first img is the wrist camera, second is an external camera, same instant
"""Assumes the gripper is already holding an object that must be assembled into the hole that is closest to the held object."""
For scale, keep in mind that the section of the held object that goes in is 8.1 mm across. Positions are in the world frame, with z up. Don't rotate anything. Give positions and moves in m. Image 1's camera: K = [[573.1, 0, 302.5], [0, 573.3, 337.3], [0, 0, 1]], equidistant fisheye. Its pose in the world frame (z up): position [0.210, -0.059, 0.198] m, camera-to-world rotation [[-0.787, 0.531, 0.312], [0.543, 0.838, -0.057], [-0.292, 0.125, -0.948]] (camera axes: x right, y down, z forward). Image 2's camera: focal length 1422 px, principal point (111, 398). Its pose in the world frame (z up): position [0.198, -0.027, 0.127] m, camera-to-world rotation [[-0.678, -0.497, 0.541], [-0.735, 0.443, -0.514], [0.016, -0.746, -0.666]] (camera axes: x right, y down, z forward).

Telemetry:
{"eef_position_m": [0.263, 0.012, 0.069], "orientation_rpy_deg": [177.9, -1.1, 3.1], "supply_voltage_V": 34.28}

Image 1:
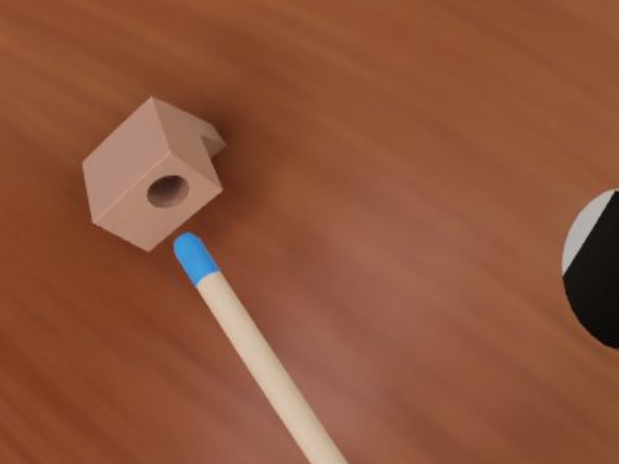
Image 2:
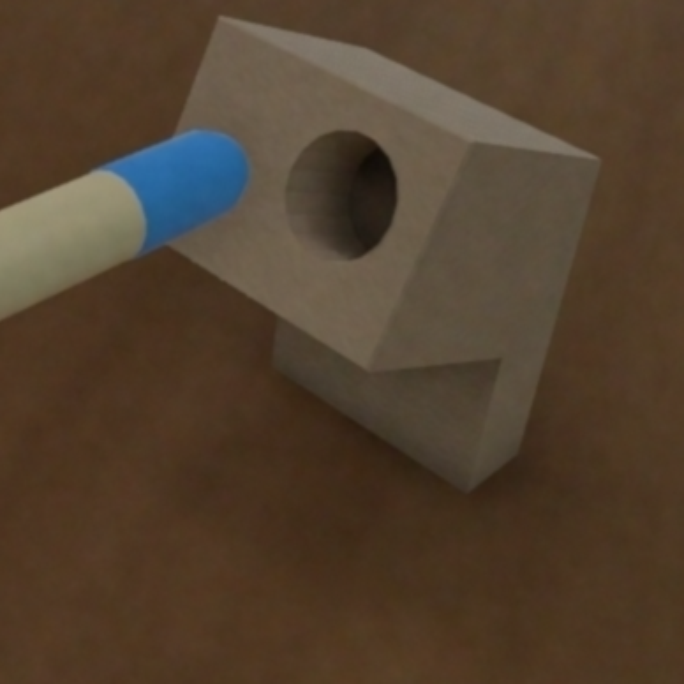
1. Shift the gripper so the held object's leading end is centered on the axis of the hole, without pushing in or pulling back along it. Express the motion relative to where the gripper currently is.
[0.001, 0.001, -0.002]
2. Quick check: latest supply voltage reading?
34.28 V
